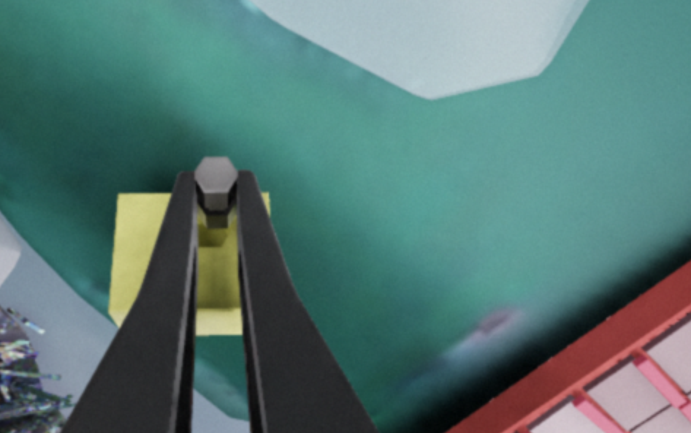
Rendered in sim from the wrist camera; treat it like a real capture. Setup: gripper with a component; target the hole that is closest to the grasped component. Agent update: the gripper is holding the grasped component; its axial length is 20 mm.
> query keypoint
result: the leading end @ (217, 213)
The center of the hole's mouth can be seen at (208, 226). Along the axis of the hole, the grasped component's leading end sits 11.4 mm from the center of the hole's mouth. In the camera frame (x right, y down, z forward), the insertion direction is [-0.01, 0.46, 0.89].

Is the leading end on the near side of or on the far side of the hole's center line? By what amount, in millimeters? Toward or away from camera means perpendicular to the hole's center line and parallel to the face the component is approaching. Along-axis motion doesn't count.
Near side, 2 mm

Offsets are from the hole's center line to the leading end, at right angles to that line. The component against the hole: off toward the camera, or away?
toward the camera

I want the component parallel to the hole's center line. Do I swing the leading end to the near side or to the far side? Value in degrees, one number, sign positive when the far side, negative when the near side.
+0.5
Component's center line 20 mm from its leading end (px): (215, 173)
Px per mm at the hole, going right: 3.8
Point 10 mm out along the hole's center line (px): (208, 210)
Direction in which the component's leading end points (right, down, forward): [0.00, 0.46, 0.89]
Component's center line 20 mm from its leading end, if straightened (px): (216, 173)
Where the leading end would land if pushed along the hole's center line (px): (217, 231)
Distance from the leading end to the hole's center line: 3 mm
